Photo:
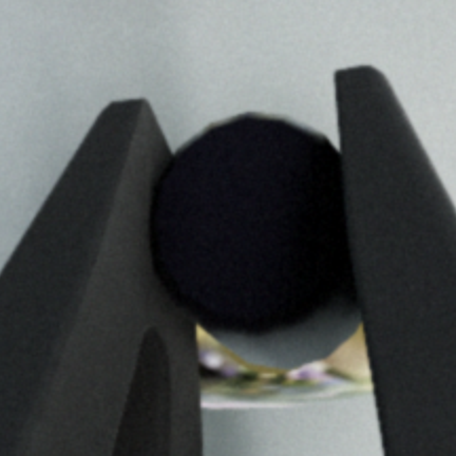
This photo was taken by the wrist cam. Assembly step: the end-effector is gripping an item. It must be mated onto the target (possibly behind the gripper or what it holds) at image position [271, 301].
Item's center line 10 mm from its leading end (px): (260, 228)
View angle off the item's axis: 16 degrees

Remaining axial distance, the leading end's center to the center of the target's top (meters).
Unclear when looking along the axis: roughly 0.0030 to 0.0140 m. A look from the side would help.
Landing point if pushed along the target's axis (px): (281, 265)

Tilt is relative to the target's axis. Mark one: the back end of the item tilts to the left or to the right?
left

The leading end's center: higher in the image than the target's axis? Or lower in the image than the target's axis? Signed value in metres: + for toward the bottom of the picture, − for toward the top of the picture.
-0.0030

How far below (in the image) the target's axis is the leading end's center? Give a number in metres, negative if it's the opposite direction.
-0.0030

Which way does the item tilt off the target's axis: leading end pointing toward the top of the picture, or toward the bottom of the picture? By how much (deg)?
13 degrees down
